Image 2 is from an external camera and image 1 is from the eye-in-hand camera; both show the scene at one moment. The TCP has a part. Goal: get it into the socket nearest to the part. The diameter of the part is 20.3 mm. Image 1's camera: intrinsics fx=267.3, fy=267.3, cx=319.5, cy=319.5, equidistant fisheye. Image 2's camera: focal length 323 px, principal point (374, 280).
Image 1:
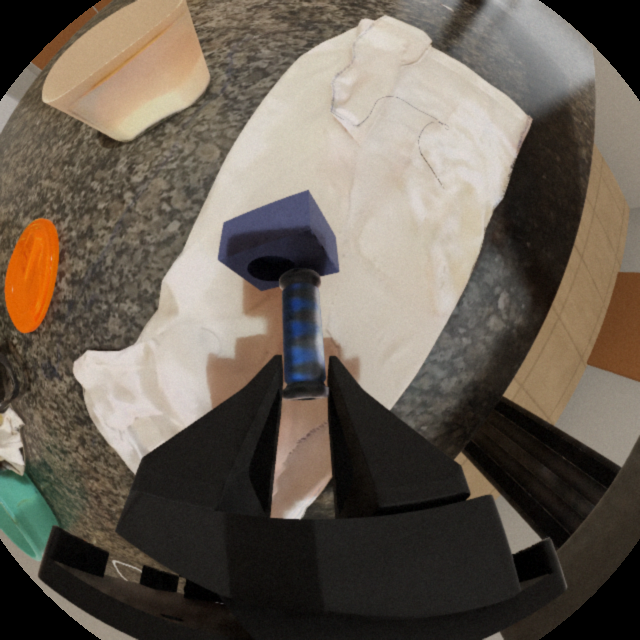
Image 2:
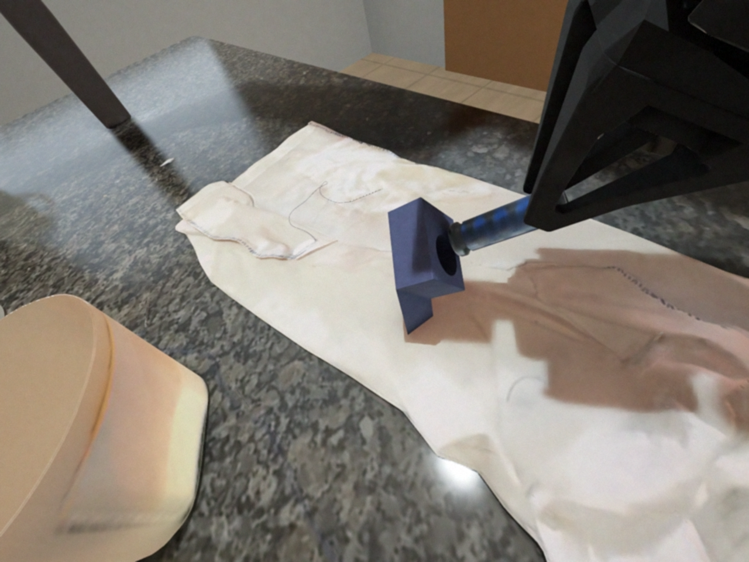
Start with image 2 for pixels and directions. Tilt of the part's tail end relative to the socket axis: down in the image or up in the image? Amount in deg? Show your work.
Leading end at (456, 240)
50 mm back along its center line: (548, 206)
If it were straight, that would be at (548, 208)
The difference has a component of 2.1 px up in the image
At about 2.02 px/mm, that's 2.1 / 2.02 = 1.0 mm
Its tail end leans asin(1.0 / 50) = 1° that way, so its leading end points down in the image
Answer: Up, 1°
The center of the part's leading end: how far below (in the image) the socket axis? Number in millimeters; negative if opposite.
-6.1
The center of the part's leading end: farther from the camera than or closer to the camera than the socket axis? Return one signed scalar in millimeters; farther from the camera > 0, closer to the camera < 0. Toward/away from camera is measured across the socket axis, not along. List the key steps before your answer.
Image 2: leading end at (456, 240), socket at (446, 255)
Image 1: leading end at (299, 278), socket at (272, 269)
Let g be the gap along the axis, d the offset away from image 2's camera, and s the offset downward in image 2
s ≈ -6.1 mm
In image 2 it looks 7.5 mm out along the axis: 0.92 g + 0.39 d + 0.01 s = 7.5
In image 1 it looks 13.9 mm across the axis (right is positive): 0.8 d - 0.6 s = 13.9
Solving: g = 2.8 mm, d = 12.8 mm
Answer: 12.8
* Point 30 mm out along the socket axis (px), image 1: (271, 328)
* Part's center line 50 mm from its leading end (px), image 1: (305, 380)
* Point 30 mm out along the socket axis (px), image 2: (500, 237)
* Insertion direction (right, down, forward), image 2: [-0.77, 0.24, 0.59]
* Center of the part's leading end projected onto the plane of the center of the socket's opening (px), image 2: (451, 242)
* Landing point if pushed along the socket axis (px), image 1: (299, 273)
